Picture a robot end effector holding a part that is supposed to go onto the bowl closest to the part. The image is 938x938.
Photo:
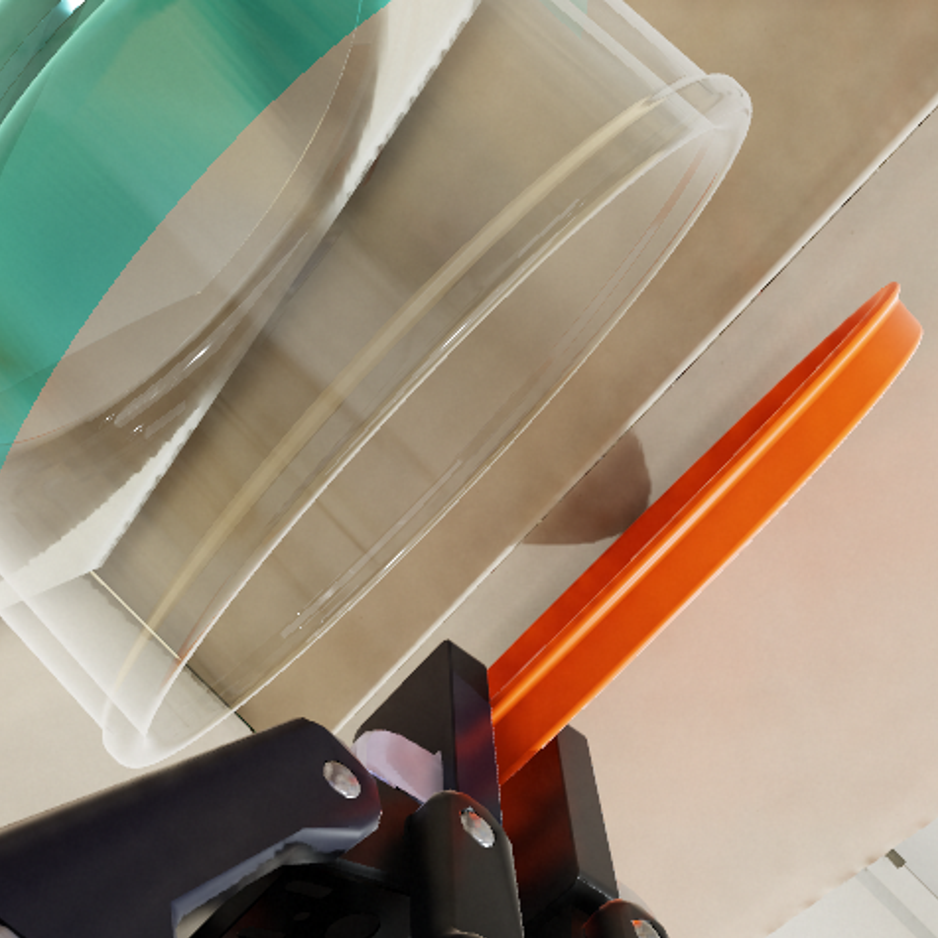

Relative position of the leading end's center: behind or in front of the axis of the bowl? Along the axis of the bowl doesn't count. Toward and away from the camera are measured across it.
behind
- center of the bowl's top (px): (434, 471)
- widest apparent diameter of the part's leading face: 893 px
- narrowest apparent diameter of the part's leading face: 27 px
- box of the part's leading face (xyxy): [263, 280, 894, 911]
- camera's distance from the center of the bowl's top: 22.2 cm
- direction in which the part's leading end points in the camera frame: [-0.71, -0.70, -0.02]
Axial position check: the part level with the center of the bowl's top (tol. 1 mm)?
no
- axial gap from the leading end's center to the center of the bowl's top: 33.1 mm
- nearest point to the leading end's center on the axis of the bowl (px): (568, 604)
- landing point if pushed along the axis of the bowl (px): (433, 490)
